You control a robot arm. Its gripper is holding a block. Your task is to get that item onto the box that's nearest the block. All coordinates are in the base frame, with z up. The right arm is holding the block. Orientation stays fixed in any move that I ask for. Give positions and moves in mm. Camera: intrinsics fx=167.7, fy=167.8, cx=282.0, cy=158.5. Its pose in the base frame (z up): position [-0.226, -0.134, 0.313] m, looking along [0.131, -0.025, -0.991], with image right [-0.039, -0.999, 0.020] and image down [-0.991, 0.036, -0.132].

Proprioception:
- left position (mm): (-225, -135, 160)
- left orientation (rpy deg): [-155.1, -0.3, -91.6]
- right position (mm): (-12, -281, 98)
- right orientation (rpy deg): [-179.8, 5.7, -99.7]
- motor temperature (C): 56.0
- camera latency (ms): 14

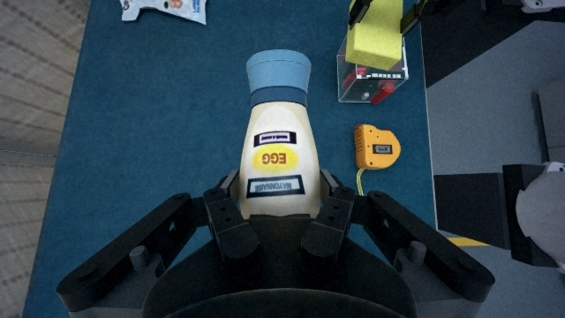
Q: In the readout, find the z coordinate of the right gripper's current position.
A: 98
